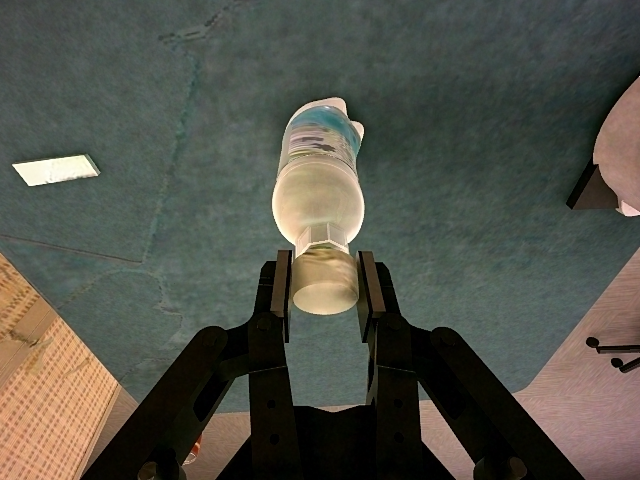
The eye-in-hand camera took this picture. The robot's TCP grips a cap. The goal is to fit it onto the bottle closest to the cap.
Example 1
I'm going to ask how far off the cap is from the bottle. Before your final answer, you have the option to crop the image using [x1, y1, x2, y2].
[270, 230, 370, 330]
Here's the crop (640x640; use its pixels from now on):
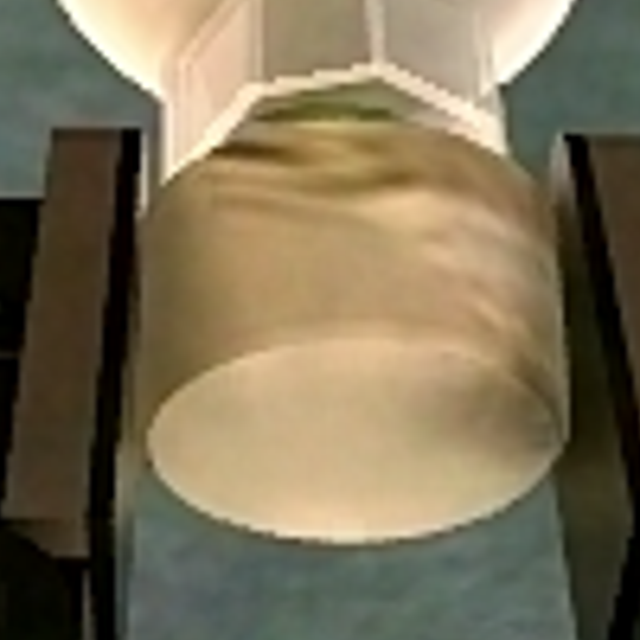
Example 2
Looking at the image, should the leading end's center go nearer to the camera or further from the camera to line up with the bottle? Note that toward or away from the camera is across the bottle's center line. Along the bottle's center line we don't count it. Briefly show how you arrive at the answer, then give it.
Leading end at [349, 247], bottle at [347, 192]
Gap along the axis ≈ 2.9 mm
Pushed straight on, it lands at [347, 220]
Its miss has a component of 27.8 px further from the camera
Scale that way ≈ 9.46 px/mm
Offset = 27.8 / 9.46 = 2.9 mm
Final answer: Nearer
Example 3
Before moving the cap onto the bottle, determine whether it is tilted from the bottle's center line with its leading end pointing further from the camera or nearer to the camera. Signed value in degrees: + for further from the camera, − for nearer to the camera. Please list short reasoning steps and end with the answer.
If it were straight, the cap would be seen about 45° from end-on
It's seen about 56° from end-on
Its tail end leans 56 - 45 = 11° further from the camera, so its leading end points nearer to the camera
Final answer: -11
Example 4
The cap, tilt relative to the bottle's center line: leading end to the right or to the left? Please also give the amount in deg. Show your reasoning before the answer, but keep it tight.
Leading end at [349, 247]
10 mm back along its center line: [351, 362]
If it were straight, that would be at [354, 346]
The difference has a component of 3.7 px to the left
At about 13.89 px/mm, that's 3.7 / 13.89 = 0.3 mm
Its tail end leans asin(0.3 / 10) = 2° that way, so its leading end points to the right
Final answer: 2 deg right
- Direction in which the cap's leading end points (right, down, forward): [-0.01, -0.77, 0.63]
